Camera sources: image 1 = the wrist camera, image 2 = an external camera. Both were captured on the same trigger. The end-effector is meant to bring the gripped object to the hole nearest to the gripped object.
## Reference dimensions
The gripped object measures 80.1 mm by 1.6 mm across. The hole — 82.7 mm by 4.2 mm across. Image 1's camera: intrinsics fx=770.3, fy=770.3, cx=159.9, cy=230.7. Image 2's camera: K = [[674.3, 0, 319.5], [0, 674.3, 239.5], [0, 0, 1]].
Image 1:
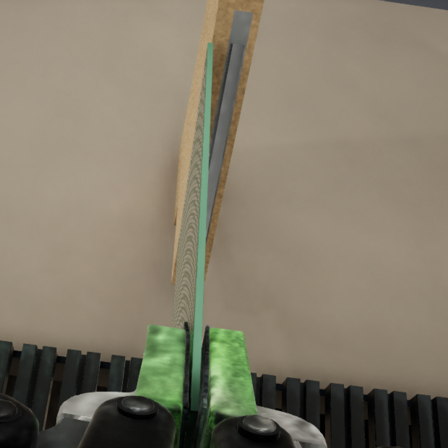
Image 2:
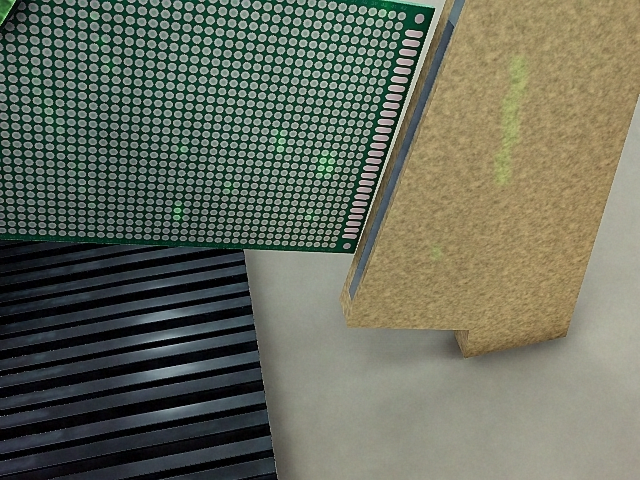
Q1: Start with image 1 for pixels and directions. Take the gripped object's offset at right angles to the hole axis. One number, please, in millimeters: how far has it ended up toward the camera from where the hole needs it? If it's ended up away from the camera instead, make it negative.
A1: +2.5 mm
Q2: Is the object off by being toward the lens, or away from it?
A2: Toward the lens, 2.5 mm.
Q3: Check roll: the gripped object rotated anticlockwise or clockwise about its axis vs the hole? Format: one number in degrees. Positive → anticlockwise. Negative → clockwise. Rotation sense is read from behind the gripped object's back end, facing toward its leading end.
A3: 1
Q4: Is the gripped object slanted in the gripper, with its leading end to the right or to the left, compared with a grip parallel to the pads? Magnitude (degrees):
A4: left, 2 deg
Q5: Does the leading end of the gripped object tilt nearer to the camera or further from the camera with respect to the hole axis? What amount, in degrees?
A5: nearer, 1 deg
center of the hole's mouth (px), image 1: x=215, y=159
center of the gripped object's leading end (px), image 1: x=193, y=154
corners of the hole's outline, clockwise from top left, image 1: x=230, y=43, x=244, y=45, x=203, y=251, x=191, y=250
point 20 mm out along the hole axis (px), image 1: x=213, y=200
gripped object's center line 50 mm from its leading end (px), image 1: x=186, y=269
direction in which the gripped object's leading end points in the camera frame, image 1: [0.07, -0.69, 0.72]
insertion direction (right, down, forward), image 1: [0.07, -0.68, 0.73]
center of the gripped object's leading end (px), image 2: x=389, y=145
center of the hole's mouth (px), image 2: x=398, y=165
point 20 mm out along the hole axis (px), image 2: x=329, y=158
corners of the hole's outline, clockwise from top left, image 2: x=448, y=19, x=454, y=26, x=360, y=278, x=357, y=269
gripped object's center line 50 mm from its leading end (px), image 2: x=211, y=129
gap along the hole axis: 1.4 mm
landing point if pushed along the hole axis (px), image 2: x=393, y=145
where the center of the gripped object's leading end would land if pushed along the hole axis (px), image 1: x=193, y=152
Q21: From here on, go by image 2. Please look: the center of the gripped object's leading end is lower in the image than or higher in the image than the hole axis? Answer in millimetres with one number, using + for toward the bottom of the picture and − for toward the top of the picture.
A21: -5.3
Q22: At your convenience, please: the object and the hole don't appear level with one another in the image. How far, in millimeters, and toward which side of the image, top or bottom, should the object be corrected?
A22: Toward the bottom, 5.3 mm
